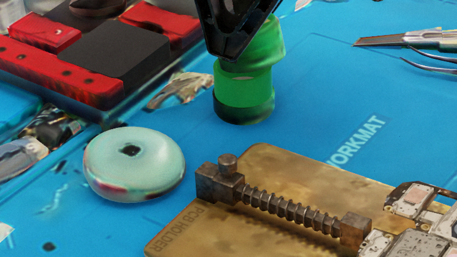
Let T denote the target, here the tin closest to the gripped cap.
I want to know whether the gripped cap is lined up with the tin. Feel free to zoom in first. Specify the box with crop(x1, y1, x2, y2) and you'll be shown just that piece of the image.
crop(170, 0, 330, 160)
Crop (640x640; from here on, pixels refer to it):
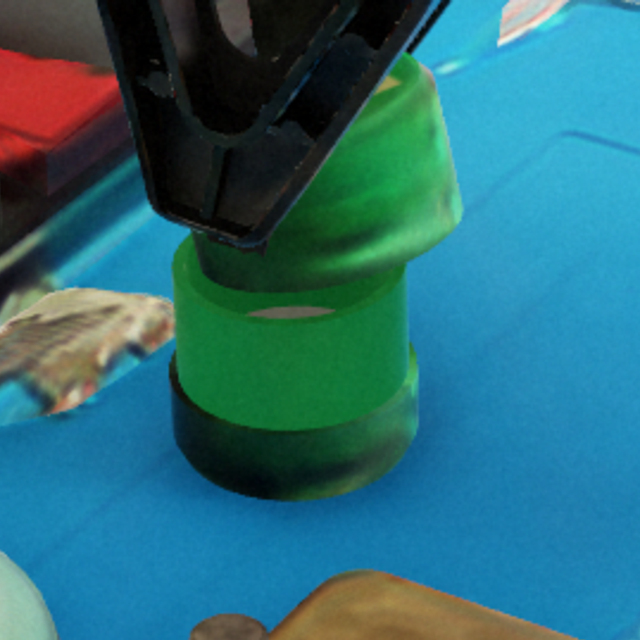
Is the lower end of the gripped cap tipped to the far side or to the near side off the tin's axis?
Near side
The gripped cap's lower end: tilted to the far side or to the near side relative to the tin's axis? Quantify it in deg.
9° to the near side
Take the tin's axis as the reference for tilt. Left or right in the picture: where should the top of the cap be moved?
Right
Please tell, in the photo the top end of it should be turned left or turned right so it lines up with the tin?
right
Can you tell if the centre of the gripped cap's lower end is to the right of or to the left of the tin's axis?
Right
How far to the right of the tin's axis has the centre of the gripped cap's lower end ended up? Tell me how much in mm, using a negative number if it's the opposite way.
4.7
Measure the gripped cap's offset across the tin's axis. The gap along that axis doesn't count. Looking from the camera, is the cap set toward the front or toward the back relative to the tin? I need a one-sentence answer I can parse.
It is set toward the front.
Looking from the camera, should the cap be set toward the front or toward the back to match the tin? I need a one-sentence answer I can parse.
It should be set toward the back.
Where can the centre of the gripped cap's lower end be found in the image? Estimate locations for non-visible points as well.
(330, 233)
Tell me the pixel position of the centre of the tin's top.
(288, 262)
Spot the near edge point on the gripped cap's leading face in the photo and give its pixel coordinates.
(329, 287)
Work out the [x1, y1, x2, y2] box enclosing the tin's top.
[171, 201, 406, 325]
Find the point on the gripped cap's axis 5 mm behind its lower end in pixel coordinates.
(321, 192)
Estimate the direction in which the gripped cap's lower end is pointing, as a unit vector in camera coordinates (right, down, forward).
[0.22, 0.88, 0.43]
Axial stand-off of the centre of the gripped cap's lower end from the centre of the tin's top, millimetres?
4.8 mm
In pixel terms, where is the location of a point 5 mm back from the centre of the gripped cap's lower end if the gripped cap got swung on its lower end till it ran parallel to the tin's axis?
(329, 194)
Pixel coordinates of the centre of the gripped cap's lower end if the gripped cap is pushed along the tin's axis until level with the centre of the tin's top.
(331, 271)
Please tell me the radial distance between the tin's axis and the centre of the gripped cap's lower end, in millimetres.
5.2
